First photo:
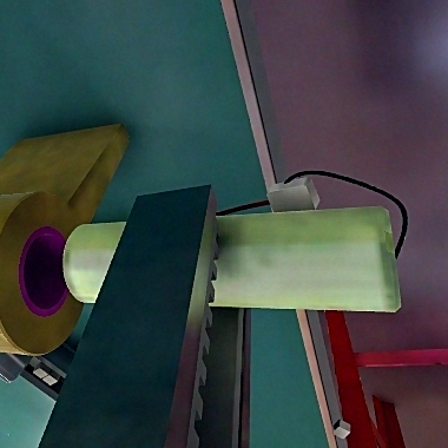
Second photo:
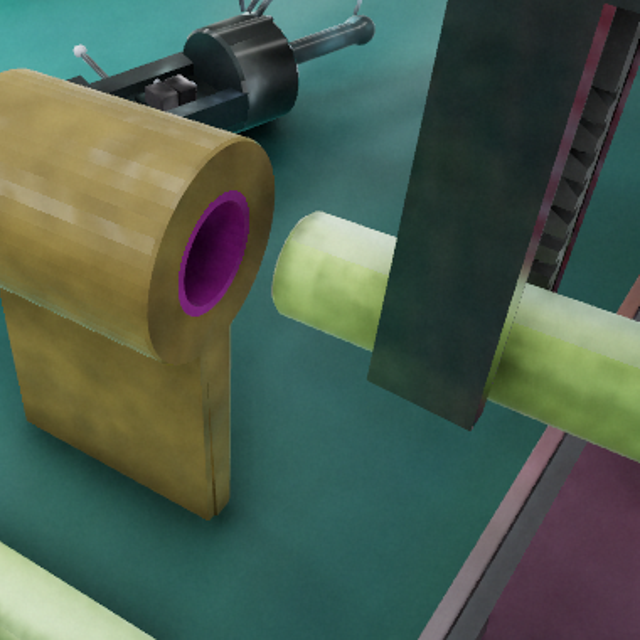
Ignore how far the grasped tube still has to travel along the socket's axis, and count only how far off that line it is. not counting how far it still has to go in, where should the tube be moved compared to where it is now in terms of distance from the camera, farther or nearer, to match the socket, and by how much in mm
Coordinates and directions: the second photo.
nearer, 1.6 mm
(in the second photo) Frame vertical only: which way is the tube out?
Toward the top
